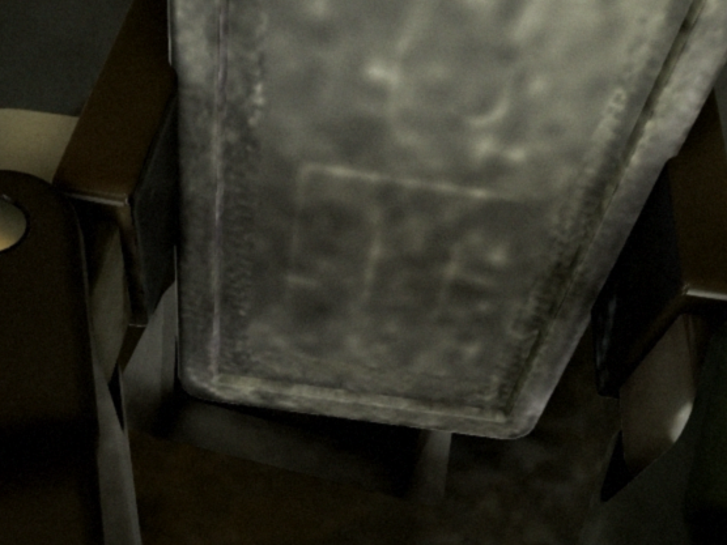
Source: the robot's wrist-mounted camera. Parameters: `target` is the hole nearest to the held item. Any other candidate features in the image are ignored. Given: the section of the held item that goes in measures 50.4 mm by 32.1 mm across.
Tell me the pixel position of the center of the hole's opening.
[297, 382]
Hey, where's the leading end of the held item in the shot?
[362, 344]
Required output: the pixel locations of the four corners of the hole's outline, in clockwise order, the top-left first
[175, 271], [461, 350], [442, 512], [98, 421]
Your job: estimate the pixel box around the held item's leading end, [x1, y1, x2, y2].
[184, 254, 521, 449]
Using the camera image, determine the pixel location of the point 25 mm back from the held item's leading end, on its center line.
[391, 218]
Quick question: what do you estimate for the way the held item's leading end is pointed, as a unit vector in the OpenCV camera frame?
[-0.16, 0.66, 0.73]
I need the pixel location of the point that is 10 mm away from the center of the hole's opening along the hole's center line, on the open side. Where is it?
[307, 341]
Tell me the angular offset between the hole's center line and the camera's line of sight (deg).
39.0
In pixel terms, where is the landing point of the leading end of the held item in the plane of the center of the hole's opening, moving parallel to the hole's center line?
[351, 380]
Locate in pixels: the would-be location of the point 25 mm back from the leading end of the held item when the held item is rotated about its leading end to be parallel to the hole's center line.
[401, 221]
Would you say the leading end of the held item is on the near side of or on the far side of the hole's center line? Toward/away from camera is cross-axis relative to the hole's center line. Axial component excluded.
Far side
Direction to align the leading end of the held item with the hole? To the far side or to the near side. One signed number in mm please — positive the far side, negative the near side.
-3.4
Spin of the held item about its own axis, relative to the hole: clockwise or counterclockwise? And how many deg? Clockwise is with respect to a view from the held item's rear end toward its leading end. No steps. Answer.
6.2° counterclockwise
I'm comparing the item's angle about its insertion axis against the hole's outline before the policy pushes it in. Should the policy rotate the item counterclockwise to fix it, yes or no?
No.
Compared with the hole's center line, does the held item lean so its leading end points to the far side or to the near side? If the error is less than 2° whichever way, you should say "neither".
neither
